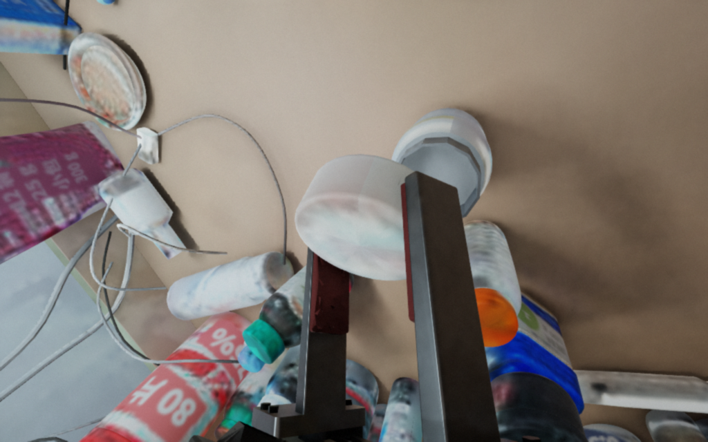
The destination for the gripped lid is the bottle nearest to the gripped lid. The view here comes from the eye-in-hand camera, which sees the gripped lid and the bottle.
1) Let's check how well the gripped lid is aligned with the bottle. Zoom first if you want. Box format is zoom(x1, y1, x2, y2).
zoom(300, 110, 550, 360)
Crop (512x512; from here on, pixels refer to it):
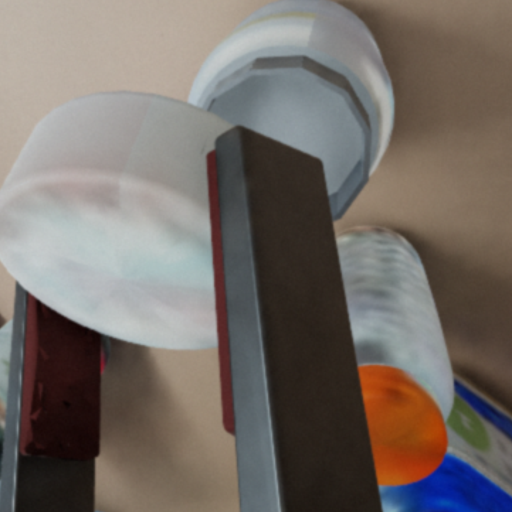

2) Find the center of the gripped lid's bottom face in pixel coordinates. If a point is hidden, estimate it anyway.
(153,193)

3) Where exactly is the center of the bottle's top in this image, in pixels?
(275,158)

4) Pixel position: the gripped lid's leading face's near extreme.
(193,101)

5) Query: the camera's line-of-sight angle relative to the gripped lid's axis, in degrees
52°

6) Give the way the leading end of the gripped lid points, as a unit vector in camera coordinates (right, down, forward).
[0.30, -0.77, 0.56]

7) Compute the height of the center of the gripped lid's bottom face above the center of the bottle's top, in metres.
0.047 m

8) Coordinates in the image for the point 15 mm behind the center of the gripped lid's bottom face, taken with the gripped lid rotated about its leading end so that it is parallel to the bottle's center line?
(131,225)

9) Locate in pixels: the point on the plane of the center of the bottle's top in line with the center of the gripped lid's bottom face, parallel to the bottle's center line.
(199,126)

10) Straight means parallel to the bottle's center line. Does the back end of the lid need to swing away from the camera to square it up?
No

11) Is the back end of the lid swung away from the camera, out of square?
Yes

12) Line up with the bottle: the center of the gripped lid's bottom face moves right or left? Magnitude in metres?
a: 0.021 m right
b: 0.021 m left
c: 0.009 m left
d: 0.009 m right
a

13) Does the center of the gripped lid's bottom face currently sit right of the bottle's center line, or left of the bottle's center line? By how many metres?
left, 0.021 m
